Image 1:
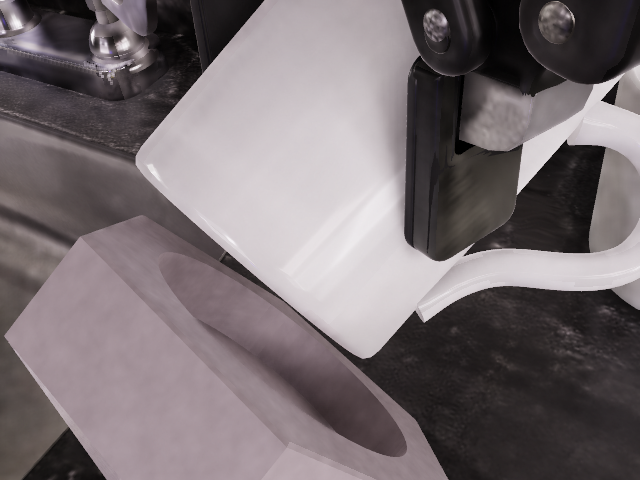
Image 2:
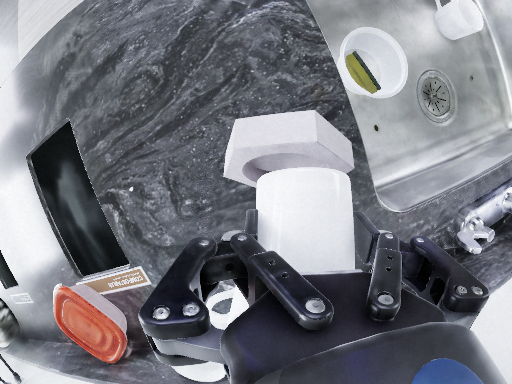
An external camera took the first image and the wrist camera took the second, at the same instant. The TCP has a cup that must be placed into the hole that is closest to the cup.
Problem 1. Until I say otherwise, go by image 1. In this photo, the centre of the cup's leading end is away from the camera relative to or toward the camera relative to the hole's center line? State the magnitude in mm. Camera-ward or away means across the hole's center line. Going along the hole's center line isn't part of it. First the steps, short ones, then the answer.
Image 1: leading end at (250, 263), hole at (285, 347)
Image 2: leading end at (303, 179), hole at (286, 172)
Let g be the gap along the axis, d the offset away from image 1's camera, and s the offset to the right in image 1
s ≈ -17.7 mm
In image 1 it looks 9.3 mm out along the axis: 0.98 g + 0.2 d + 0.01 s = 9.3
In image 2 it looks 12.3 mm across the axis (right is positive): 0.54 d - 0.84 s = 12.3
Solving: g = 10.6 mm, d = -4.8 mm
So: toward, 4.8 mm

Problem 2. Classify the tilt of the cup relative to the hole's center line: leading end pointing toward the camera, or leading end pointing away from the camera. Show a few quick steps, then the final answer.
If it were straight, the cup would be seen about 82° from end-on
It's seen about 88° from end-on
Its rear end leans 88 - 82 = 6° away from the camera, so its leading end points toward the camera
So: toward

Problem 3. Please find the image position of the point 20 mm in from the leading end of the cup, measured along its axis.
(309, 194)

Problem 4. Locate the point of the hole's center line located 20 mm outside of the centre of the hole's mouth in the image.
(340, 278)

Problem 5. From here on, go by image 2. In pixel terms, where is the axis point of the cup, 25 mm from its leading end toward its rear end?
(304, 214)

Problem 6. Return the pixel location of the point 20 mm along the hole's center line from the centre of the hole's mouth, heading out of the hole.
(286, 197)

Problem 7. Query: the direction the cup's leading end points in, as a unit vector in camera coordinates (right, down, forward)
[0.01, -0.98, 0.19]

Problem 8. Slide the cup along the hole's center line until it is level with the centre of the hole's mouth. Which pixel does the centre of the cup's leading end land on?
(302, 166)

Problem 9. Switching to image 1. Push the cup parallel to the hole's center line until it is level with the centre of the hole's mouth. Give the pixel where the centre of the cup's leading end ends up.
(220, 301)

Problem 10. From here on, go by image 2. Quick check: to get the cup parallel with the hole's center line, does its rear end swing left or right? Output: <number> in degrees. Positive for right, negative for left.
-1

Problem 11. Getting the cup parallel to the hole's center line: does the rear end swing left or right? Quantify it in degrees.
left, 1 degree
